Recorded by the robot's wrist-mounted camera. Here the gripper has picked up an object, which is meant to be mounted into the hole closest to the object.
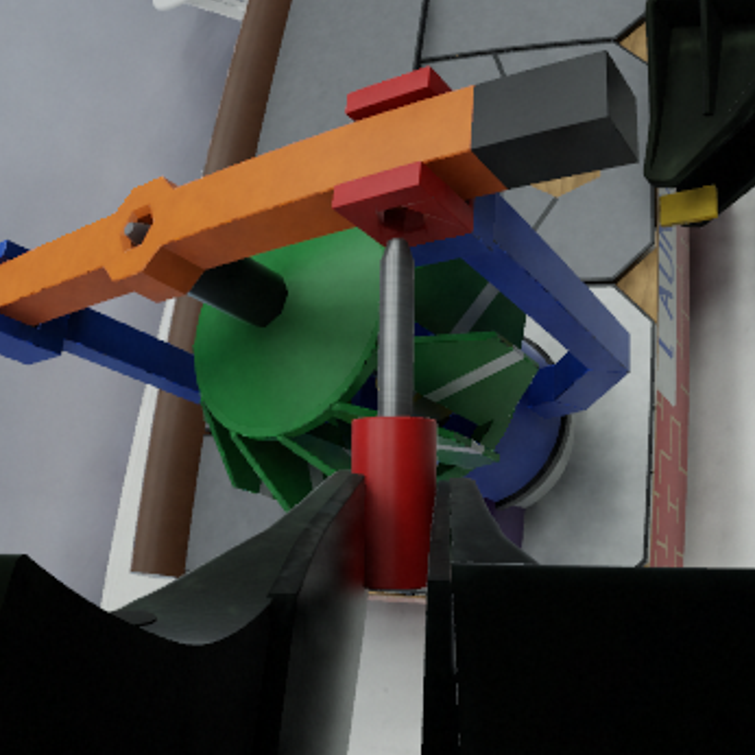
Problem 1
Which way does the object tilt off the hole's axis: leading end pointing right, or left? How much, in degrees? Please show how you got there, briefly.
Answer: Leading end at (397, 240)
50 mm back along its center line: (394, 527)
If it were straight, that would be at (372, 522)
The difference has a component of 23.0 px right
At about 6.1 px/mm, that's 23.0 / 6.1 = 3.8 mm
Its back end leans asin(3.8 / 50) = 4° that way, so its leading end points left
Answer: Left, 4°
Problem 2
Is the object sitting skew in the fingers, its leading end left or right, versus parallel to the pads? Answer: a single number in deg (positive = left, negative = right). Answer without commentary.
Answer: 0
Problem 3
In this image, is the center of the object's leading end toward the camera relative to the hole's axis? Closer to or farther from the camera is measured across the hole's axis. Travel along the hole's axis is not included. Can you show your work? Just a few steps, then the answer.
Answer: Leading end at (397, 240), hole at (402, 220)
Gap along the axis ≈ 2.9 mm
Pushed straight in, it lands at (399, 226)
Its miss has a component of 6.1 px away from the camera
Scale that way ≈ 2.71 px/mm
Offset = 6.1 / 2.71 = 2.3 mm
Answer: No
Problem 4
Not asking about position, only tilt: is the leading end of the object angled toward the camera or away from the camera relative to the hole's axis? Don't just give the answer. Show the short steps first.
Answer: If it were straight, the object would be seen about 62° from end-on
It's seen about 72° from end-on
Its back end leans 72 - 62 = 10° away from the camera, so its leading end points toward the camera
Answer: Toward
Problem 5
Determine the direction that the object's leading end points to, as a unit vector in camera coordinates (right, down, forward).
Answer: [0.01, -1.00, 0.03]
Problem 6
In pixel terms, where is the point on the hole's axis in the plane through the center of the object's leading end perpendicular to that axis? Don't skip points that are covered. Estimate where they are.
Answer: (400, 234)
